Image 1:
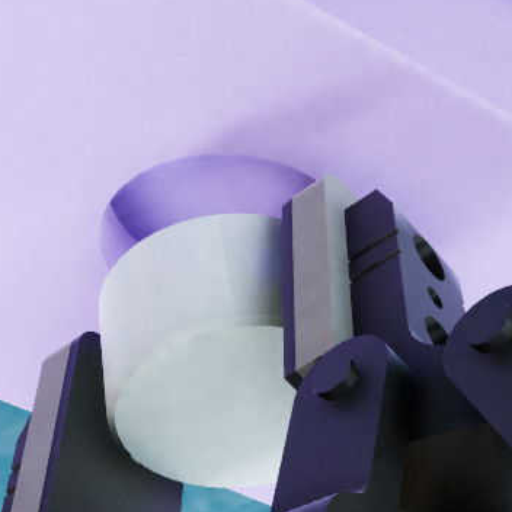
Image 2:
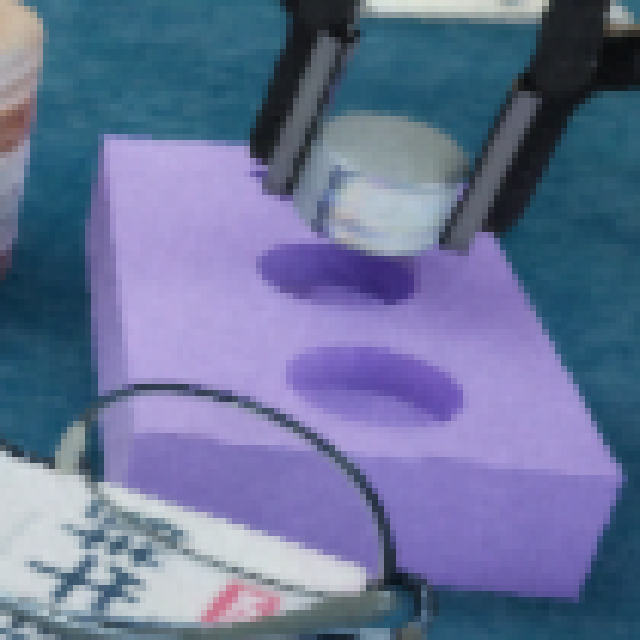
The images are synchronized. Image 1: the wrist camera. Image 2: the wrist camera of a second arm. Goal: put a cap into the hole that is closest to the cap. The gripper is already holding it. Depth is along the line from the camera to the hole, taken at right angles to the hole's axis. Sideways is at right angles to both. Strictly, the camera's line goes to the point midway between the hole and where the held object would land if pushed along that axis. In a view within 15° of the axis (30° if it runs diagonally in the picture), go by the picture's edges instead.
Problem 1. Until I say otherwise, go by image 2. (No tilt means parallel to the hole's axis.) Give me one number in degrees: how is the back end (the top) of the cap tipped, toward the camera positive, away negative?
+6°
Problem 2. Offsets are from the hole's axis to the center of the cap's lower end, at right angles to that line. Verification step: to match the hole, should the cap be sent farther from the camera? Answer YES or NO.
NO
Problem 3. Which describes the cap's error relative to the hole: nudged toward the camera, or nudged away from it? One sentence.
It's nudged away from the camera.
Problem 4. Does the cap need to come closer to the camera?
Yes.
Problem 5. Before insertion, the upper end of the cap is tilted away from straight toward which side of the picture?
Right
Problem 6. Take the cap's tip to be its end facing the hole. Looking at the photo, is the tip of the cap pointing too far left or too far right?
It's pointing too far left.
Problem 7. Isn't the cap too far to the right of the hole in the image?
Yes
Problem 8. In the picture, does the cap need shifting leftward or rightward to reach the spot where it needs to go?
It needs shifting leftward.
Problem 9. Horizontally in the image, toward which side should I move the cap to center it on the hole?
The left.
